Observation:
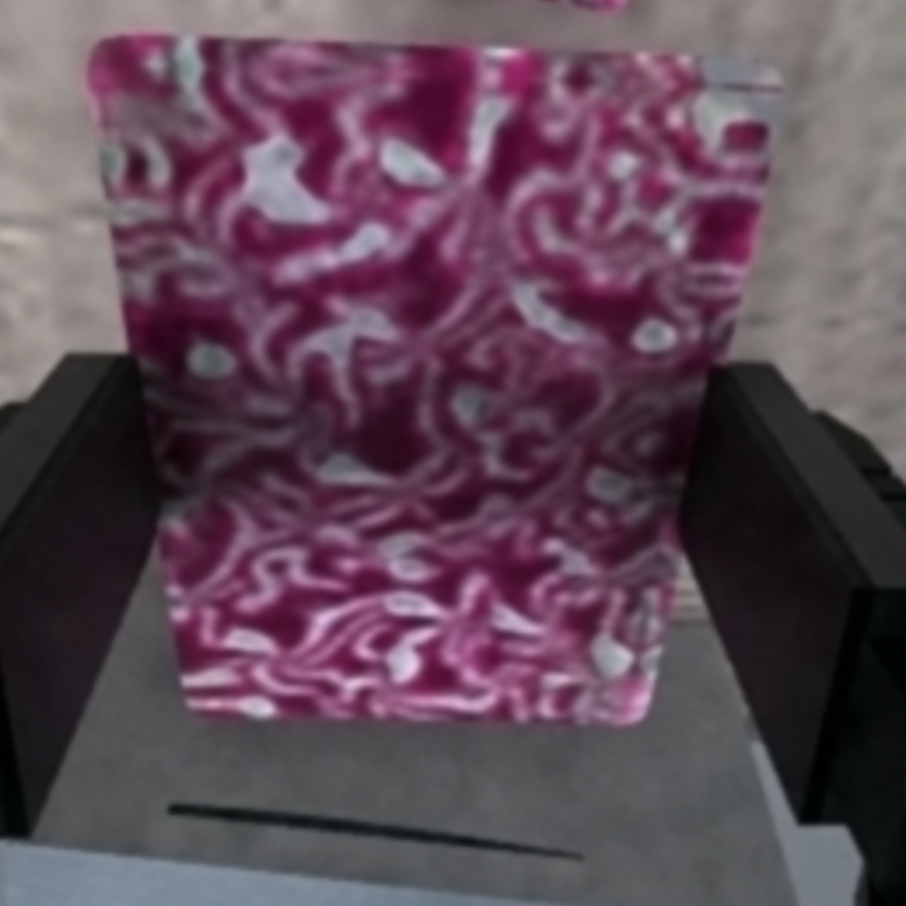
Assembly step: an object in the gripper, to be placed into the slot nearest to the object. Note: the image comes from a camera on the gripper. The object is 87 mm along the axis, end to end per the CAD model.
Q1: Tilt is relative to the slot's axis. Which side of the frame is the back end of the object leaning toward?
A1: Left
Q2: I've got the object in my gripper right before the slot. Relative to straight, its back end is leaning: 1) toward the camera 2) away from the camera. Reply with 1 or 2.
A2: 1
